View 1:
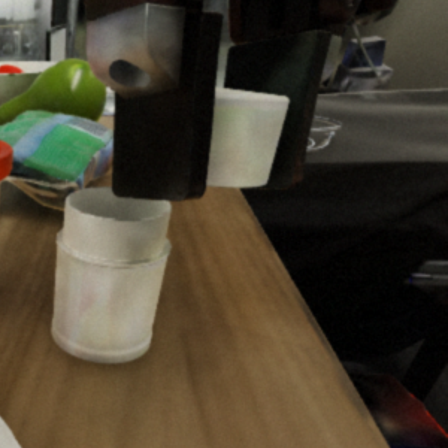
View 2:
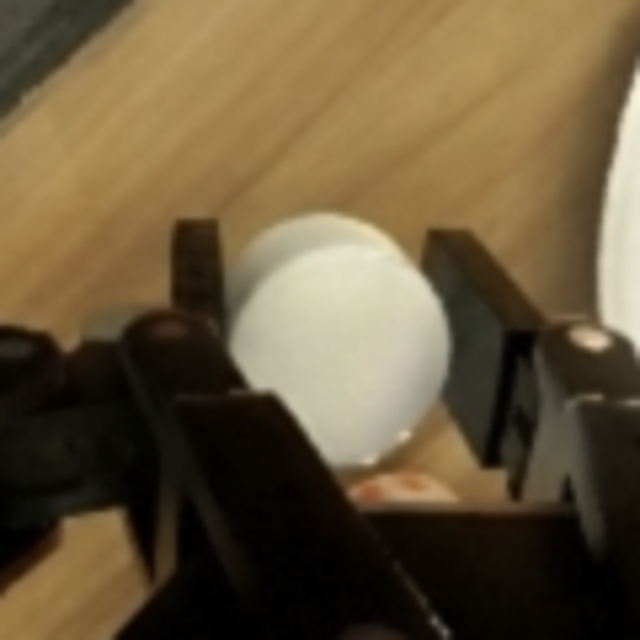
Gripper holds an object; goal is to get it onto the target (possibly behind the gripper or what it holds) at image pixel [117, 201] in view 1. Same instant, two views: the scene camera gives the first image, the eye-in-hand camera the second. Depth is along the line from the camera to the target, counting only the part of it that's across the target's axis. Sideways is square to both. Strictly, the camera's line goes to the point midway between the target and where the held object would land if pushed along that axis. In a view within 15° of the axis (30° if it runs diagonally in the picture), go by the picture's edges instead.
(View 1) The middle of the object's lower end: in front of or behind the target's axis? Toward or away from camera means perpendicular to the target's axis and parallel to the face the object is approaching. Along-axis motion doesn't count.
in front

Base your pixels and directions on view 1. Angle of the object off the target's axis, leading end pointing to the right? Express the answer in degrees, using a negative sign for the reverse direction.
-2

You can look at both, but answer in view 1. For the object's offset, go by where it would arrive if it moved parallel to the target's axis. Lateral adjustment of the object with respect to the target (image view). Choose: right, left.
Left

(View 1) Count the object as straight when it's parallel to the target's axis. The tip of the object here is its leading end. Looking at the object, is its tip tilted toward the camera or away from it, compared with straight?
toward

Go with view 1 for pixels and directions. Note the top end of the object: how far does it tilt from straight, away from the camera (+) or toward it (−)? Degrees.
7°
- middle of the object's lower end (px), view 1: (194, 175)
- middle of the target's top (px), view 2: (347, 391)
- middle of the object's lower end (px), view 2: (318, 313)
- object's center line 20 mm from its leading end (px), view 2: (341, 358)
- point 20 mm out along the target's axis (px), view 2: (387, 434)
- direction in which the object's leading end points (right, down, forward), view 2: [-0.02, -0.28, 0.96]
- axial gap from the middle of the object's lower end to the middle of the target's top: 9.7 mm
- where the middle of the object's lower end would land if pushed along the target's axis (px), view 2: (301, 298)
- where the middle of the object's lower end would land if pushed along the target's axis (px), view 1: (187, 211)

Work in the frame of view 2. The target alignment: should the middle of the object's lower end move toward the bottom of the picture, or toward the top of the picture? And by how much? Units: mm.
down, 17.1 mm

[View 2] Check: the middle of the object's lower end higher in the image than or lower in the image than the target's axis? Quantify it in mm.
higher, 17.1 mm
